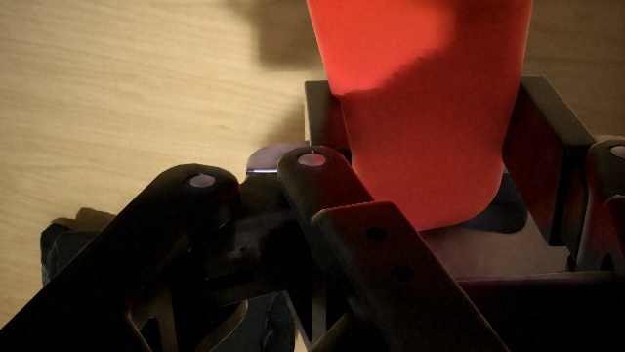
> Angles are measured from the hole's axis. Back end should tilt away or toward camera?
away
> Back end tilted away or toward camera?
toward
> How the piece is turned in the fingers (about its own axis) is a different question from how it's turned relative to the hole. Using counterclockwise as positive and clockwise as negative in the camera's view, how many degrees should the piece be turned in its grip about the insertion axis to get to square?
-5°
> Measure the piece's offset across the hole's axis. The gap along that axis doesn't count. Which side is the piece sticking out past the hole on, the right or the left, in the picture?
left
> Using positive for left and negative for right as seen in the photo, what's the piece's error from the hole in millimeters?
+7.7 mm
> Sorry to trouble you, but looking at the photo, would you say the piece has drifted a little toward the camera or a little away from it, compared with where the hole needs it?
toward
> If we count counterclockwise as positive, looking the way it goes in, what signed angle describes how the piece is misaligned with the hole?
21°
